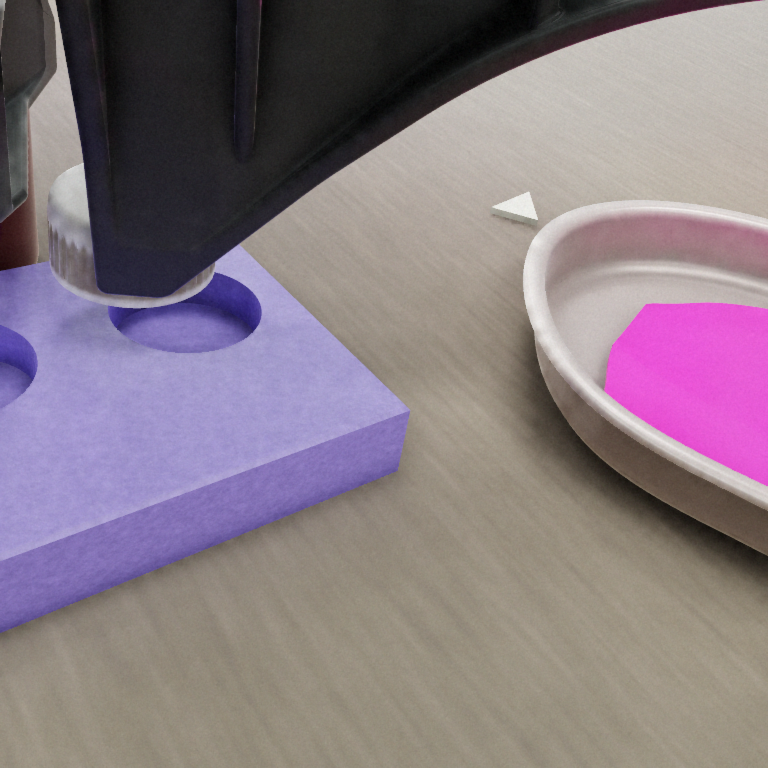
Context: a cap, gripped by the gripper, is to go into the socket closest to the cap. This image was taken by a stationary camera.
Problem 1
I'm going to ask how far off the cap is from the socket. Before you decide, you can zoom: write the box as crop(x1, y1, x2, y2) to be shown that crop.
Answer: crop(0, 130, 400, 530)
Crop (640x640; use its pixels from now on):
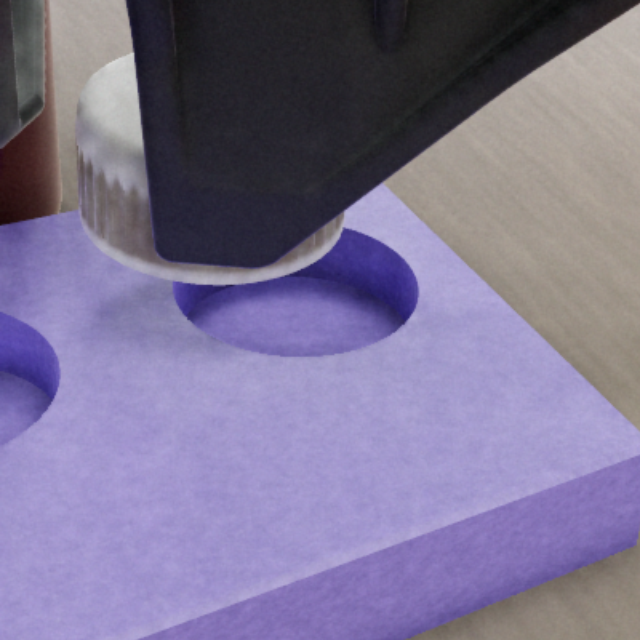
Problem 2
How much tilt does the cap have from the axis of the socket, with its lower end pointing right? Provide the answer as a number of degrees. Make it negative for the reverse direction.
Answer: -1
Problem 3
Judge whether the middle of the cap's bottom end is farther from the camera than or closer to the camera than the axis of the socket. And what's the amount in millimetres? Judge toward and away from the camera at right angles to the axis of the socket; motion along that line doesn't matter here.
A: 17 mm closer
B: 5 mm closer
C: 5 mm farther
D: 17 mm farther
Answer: B
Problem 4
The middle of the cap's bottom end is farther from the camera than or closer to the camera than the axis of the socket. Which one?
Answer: closer
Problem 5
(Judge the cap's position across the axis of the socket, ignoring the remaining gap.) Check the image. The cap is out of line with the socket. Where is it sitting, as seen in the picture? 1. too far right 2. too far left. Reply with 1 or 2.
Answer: 2
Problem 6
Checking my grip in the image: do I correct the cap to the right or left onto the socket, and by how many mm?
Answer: Right, 10 mm
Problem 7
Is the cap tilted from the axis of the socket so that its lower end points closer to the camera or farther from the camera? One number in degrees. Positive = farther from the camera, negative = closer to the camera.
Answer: 1
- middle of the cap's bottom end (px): (214,213)
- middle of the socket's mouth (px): (297,284)
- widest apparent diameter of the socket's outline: 246 px
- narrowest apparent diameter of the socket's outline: 136 px
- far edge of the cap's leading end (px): (217,149)
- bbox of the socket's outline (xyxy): [173, 221, 418, 356]
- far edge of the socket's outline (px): (295,220)
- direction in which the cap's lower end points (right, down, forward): [-0.16, 0.77, 0.61]
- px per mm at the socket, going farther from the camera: 4.4
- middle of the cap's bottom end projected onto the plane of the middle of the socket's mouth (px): (217,307)
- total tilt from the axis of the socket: 1°
